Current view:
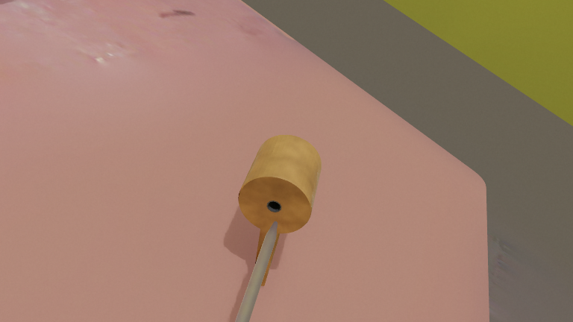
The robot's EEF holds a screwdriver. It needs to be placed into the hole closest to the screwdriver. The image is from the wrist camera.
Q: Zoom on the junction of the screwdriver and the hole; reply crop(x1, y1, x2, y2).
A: crop(210, 200, 320, 310)
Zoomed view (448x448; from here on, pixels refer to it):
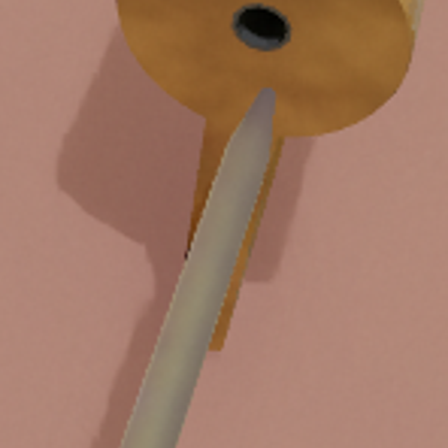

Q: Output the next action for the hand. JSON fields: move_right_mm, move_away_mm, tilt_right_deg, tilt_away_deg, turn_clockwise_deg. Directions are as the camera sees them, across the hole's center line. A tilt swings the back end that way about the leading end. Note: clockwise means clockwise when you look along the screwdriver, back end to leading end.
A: {"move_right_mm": -2.6, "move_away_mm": -4.6, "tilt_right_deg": 1, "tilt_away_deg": -2, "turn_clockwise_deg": 0}
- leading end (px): (268, 93)
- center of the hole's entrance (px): (261, 27)
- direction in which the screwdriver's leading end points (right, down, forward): [0.21, -0.58, 0.79]
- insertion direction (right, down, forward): [0.20, -0.56, 0.80]
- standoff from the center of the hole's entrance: 3.5 mm
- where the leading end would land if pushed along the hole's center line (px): (276, 68)
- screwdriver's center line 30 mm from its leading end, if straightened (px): (187, 344)
